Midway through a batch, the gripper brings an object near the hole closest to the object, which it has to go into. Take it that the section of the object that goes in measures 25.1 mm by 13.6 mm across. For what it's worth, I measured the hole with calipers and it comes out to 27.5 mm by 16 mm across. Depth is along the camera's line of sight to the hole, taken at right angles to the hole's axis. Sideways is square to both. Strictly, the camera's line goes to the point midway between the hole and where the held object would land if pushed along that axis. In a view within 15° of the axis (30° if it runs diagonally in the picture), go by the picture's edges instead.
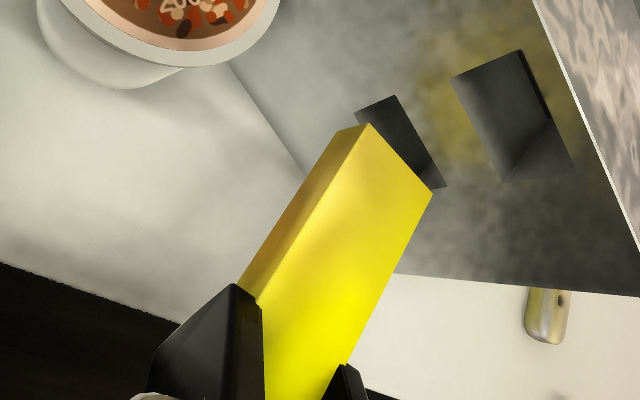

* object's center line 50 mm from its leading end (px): (271, 353)
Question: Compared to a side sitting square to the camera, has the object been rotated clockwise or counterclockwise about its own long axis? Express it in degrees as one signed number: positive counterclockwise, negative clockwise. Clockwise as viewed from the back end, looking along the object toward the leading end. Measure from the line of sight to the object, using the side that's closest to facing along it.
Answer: -31.7
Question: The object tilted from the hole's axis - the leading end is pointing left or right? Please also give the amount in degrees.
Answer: left, 11.0°
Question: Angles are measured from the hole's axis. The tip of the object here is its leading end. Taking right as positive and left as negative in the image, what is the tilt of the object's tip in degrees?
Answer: -11.0°
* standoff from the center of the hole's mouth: 8.6 mm
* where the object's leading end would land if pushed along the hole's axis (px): (405, 139)
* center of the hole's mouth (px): (399, 149)
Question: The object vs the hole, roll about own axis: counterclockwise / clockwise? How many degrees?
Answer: clockwise, 0.6°
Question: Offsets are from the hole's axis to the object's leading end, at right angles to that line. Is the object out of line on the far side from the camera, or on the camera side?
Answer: On the camera side, 4.0 mm.
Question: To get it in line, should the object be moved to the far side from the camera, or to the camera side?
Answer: To the far side from the camera, 4.0 mm.
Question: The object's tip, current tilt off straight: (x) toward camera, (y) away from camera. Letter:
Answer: x
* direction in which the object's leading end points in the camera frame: [0.50, -0.79, 0.36]
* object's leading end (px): (385, 160)
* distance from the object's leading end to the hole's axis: 4.0 mm
